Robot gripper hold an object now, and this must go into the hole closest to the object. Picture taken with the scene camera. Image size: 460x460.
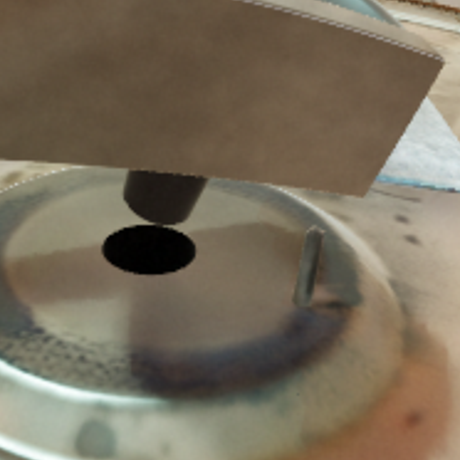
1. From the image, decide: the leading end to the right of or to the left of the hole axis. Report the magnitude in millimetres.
right, 1 mm

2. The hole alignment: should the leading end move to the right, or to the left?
left

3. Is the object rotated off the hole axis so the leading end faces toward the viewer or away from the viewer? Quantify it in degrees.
away, 11°

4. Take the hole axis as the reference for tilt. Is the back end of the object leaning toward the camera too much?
Yes

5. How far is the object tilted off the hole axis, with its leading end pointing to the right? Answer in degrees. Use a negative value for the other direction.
-16

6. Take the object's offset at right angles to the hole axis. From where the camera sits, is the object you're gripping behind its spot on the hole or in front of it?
In front

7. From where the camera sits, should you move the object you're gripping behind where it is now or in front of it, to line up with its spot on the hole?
Behind

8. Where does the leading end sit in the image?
(156,203)

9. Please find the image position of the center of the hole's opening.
(149,248)

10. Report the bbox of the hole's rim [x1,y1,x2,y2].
[101, 225, 196, 275]

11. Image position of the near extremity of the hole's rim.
(148,275)

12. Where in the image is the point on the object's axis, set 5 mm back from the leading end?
(162,185)

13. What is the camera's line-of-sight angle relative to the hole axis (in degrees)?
58°

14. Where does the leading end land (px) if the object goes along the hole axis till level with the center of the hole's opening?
(154,261)
